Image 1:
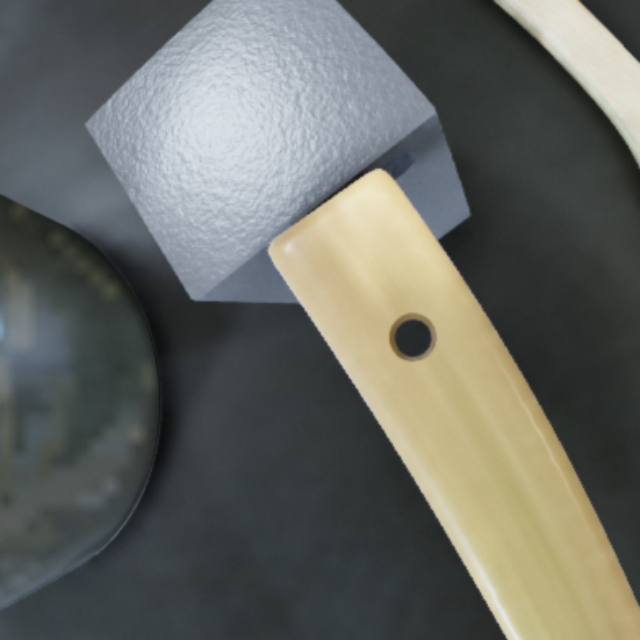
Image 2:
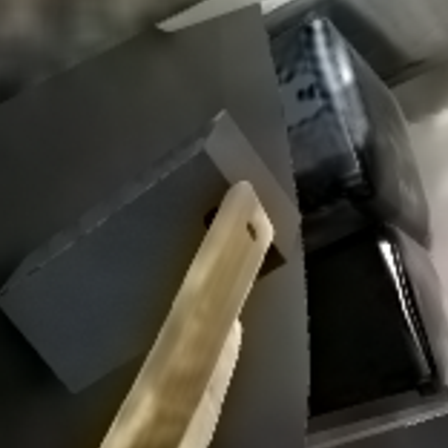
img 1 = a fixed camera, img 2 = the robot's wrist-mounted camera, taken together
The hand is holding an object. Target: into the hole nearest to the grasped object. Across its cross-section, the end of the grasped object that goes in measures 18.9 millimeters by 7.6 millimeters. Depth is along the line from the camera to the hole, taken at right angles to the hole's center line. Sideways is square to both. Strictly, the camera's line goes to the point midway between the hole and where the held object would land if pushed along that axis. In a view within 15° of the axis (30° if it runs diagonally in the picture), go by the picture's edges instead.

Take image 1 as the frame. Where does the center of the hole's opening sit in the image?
(358, 197)
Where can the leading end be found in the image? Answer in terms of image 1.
(323, 206)
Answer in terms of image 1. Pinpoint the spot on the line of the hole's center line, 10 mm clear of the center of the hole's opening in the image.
(398, 253)
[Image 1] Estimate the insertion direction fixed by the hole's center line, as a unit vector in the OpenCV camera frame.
[-0.50, -0.83, 0.24]
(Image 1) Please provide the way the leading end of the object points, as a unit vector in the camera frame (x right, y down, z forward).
[-0.50, -0.83, 0.23]
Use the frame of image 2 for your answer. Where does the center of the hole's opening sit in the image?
(232, 236)
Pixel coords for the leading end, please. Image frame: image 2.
(252, 209)
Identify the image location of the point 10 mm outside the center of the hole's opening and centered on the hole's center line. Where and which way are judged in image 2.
(226, 249)
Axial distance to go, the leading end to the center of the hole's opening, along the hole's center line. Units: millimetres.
1.1 mm
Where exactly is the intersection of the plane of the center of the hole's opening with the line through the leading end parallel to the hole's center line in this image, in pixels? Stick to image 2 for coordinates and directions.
(252, 208)
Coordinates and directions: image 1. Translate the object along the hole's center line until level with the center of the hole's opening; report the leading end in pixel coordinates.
(318, 200)
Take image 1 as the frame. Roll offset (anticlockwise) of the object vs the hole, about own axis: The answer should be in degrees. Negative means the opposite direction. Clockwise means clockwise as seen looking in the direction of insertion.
-9
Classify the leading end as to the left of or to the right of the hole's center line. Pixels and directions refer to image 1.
left
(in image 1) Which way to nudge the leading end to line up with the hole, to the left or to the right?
right
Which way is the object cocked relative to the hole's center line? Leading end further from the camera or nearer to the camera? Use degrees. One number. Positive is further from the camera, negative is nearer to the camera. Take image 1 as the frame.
0
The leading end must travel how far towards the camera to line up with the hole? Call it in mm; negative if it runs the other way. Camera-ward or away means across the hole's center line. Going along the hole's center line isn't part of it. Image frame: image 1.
-9.6
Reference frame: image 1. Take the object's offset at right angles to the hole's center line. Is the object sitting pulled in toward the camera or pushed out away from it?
Pulled in toward the camera, 9.6 mm.
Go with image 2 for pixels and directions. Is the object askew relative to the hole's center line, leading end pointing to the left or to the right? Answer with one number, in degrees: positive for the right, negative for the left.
0
